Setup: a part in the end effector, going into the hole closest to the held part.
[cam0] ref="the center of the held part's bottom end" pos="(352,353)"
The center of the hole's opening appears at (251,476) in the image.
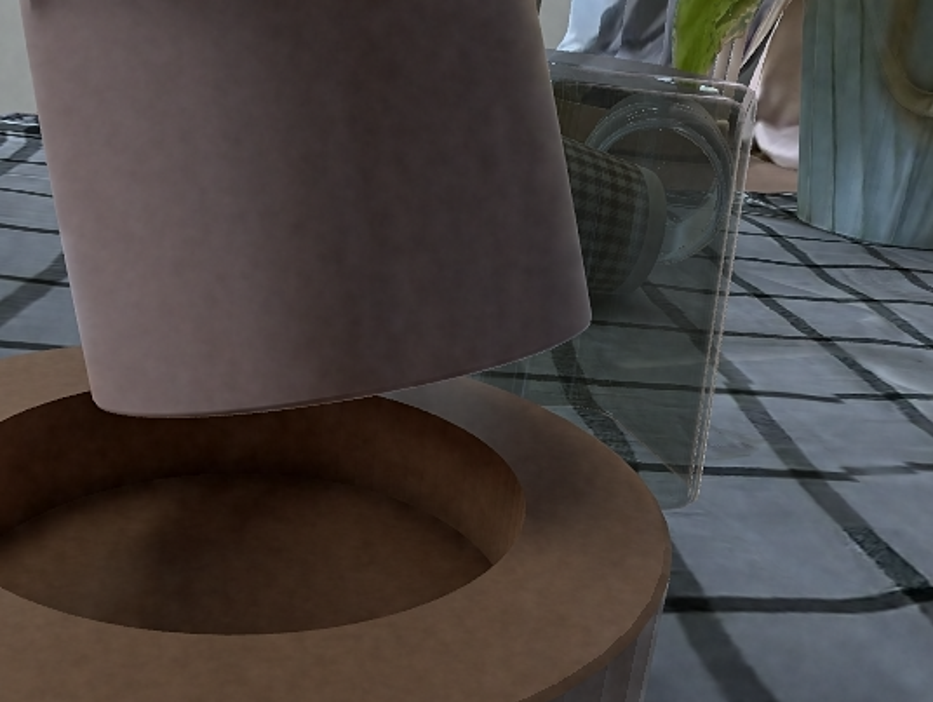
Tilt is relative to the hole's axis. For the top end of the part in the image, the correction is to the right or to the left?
right
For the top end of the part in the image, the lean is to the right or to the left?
left
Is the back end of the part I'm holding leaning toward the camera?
No.
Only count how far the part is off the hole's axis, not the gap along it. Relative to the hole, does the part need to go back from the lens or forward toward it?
Forward toward the lens, 16 mm.
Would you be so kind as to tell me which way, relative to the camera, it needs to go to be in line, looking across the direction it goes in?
Toward the camera
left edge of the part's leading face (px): (99,396)
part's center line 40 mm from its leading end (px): (303,86)
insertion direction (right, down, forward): [-0.14, 0.92, 0.37]
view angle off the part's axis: 81 degrees
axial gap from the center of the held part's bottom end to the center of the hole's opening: 14 mm
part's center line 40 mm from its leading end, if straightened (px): (372,87)
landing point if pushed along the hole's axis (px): (346,435)
